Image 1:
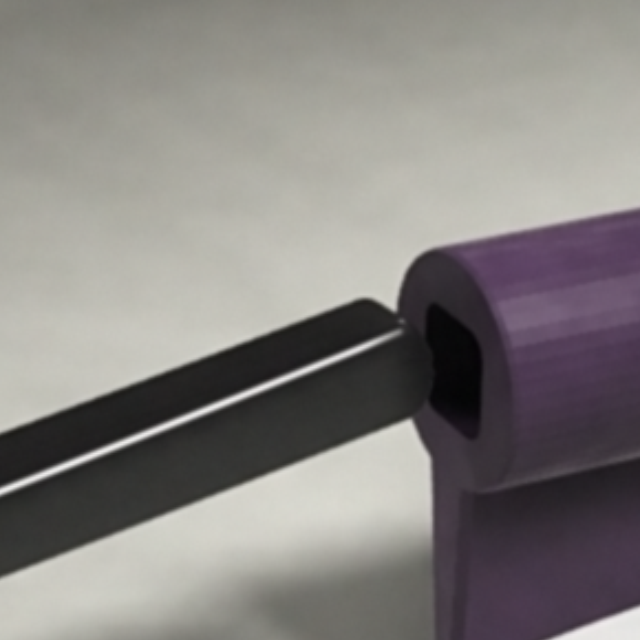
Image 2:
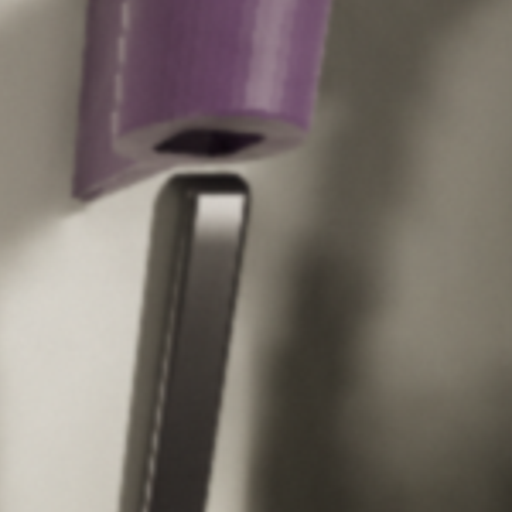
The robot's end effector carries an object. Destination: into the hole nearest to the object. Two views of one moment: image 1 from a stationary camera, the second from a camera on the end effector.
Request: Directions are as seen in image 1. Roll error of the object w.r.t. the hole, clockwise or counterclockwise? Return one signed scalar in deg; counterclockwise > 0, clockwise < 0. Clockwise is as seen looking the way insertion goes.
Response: 2

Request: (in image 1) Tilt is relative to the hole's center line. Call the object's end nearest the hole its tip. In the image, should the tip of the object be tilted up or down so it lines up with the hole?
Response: down

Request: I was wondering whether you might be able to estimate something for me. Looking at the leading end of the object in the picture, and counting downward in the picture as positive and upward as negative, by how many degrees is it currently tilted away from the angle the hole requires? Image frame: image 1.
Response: -8°

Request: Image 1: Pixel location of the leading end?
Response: (413, 347)

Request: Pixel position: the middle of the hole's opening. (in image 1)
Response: (452, 371)

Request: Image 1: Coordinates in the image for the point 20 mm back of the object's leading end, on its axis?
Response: (216, 422)

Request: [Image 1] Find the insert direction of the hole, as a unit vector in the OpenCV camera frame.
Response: [0.88, -0.19, 0.43]

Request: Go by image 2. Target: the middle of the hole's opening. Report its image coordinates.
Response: (207, 143)

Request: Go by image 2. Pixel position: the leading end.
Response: (205, 172)

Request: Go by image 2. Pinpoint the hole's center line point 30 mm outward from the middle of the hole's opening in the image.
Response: (172, 420)

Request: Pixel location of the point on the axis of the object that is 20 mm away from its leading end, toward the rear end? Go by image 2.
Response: (179, 362)

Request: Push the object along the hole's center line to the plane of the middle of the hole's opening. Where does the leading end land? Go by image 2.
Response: (209, 137)

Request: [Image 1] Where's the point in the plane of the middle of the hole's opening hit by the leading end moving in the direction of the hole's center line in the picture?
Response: (447, 340)

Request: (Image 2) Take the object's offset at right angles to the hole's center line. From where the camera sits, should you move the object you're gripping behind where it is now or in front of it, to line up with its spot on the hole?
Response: Behind

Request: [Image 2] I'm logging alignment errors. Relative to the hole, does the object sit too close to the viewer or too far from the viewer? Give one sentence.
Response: It sits too close to the viewer.
